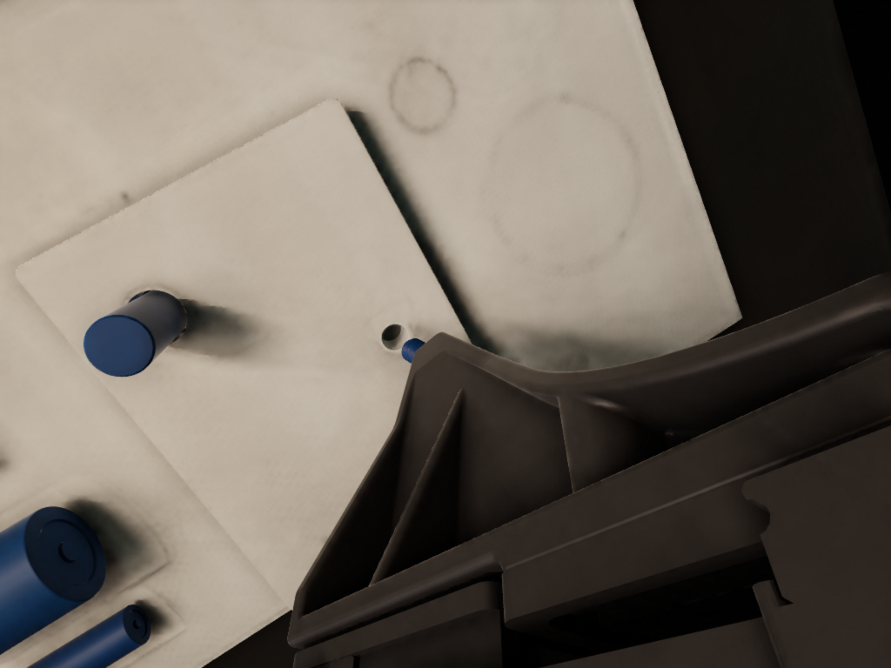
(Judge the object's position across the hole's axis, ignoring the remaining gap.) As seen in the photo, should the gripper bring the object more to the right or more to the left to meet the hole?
It should bring it more to the left.

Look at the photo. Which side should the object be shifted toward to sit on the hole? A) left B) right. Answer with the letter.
A

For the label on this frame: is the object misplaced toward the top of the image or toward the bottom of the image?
Bottom
